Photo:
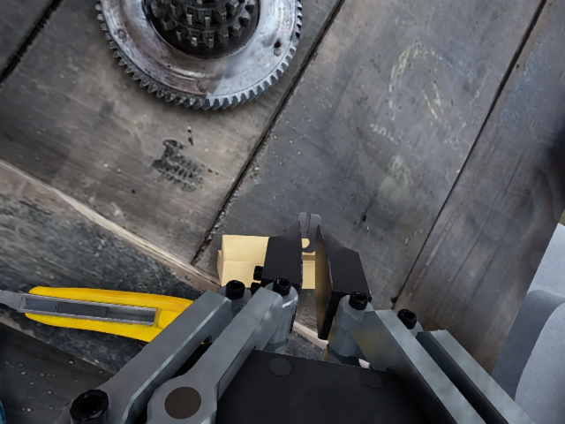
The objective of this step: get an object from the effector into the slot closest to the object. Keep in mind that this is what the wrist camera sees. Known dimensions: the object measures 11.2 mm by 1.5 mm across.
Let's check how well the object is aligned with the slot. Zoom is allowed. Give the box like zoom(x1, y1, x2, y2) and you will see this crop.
zoom(250, 170, 350, 270)
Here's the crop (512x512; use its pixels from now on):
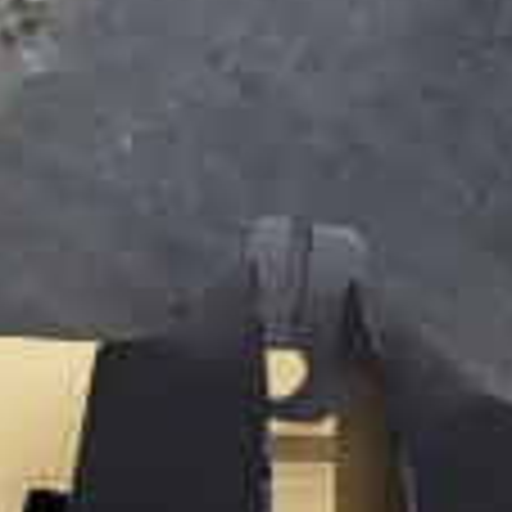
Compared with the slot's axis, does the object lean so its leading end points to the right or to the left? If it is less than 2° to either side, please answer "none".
none
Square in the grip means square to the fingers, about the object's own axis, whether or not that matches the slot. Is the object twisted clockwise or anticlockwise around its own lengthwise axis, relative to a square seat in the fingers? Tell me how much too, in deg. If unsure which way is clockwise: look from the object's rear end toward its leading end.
0°
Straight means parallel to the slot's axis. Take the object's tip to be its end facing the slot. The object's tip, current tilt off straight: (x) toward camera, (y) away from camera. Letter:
x
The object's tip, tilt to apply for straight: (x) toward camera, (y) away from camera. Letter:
y
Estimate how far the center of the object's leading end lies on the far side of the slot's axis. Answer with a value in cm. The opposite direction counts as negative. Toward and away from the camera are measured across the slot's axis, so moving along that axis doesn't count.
-0.02
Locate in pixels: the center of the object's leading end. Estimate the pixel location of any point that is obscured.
(272, 417)
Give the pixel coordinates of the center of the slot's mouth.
(277, 446)
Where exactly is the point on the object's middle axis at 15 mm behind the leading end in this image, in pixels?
(301, 266)
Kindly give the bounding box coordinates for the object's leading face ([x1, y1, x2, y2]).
[215, 405, 329, 429]
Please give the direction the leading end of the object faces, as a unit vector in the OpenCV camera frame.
[-0.16, 0.95, 0.26]
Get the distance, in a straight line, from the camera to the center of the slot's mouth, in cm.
17.0 cm
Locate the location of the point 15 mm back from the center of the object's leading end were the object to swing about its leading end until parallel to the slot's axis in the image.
(298, 271)
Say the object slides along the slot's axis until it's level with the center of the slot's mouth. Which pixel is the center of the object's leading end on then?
(266, 446)
